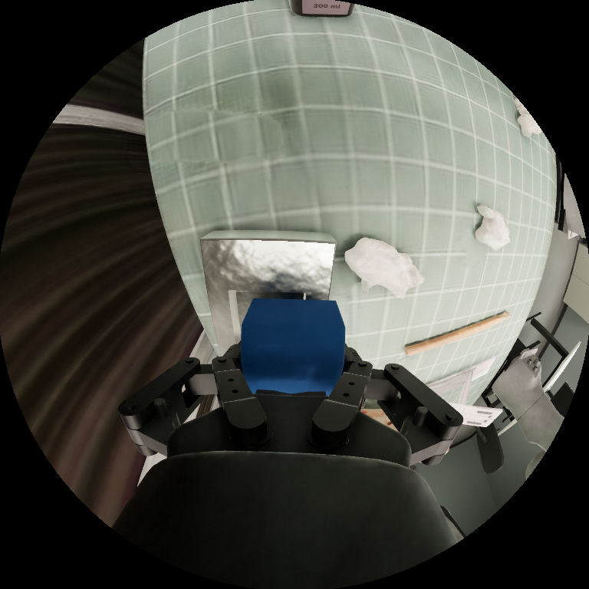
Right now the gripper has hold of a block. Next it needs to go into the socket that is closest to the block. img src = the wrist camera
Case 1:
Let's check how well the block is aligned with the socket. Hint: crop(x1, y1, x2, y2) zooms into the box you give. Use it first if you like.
crop(190, 200, 420, 430)
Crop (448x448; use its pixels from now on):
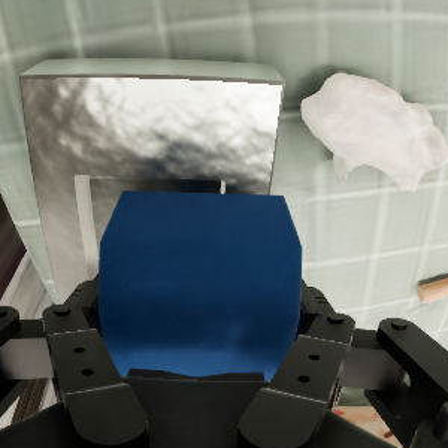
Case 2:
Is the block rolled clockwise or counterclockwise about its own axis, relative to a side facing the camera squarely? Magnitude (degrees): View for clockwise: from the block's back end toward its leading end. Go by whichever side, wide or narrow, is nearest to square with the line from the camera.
1° counterclockwise
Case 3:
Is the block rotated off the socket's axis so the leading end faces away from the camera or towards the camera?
away
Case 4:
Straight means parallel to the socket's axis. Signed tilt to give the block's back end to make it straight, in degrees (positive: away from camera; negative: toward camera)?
+4°
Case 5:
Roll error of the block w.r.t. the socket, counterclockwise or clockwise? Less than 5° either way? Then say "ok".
ok
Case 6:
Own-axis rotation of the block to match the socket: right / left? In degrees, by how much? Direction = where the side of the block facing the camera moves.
1° right
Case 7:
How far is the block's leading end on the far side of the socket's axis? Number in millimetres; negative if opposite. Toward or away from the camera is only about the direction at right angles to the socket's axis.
-7
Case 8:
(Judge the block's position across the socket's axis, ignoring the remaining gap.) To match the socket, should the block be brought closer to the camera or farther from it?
Farther
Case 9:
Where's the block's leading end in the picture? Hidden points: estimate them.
[201, 260]
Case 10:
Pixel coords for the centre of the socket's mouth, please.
[149, 239]
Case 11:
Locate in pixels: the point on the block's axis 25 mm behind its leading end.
[199, 299]
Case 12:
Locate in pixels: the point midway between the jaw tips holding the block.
[199, 297]
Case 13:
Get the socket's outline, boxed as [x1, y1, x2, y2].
[73, 174, 225, 292]
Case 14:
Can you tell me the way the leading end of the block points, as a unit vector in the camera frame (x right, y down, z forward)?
[0.02, -0.42, 0.91]
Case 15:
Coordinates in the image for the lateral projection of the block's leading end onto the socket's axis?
[145, 267]
